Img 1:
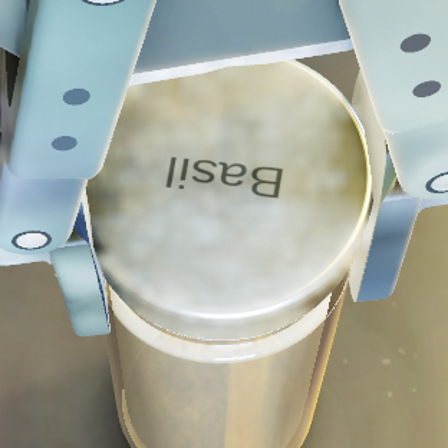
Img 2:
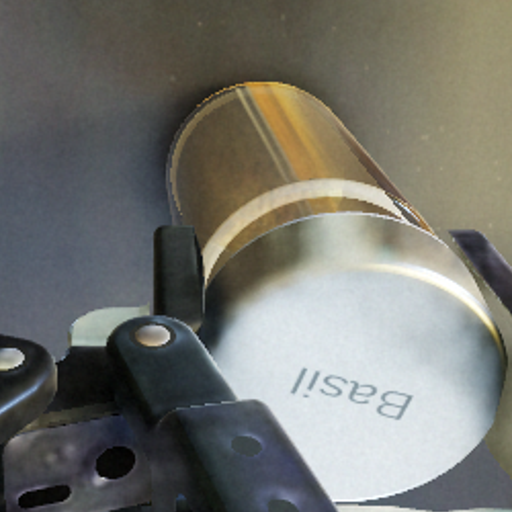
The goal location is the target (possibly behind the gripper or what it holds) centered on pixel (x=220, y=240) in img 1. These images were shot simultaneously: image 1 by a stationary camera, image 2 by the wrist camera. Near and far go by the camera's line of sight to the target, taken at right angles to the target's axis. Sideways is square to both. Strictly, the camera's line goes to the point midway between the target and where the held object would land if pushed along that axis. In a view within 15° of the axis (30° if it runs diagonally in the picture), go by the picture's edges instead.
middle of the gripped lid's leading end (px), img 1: (223,211)
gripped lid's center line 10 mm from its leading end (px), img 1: (223,187)
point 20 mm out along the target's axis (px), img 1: (223,175)
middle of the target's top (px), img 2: (322,310)
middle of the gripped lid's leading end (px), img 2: (335,333)
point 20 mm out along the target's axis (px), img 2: (350,372)
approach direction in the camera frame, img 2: [-0.01, -0.30, 0.95]
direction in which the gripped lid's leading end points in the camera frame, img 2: [0.03, -0.46, 0.89]
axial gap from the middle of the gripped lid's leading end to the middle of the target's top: 8.8 mm
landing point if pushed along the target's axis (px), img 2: (323,308)
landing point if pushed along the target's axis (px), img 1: (221,238)

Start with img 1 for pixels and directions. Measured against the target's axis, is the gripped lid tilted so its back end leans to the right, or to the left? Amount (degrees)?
left, 1°

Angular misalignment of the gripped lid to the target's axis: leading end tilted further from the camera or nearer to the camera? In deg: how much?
further, 10°

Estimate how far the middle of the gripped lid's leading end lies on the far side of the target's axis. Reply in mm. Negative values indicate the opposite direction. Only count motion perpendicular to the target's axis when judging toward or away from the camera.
0.4

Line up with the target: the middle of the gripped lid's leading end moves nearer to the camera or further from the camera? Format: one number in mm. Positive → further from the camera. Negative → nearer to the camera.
-0.4

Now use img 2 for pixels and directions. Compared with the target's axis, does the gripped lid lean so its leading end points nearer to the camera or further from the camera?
nearer

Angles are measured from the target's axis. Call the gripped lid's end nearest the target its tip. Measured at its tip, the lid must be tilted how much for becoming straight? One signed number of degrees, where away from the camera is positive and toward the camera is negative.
+8°
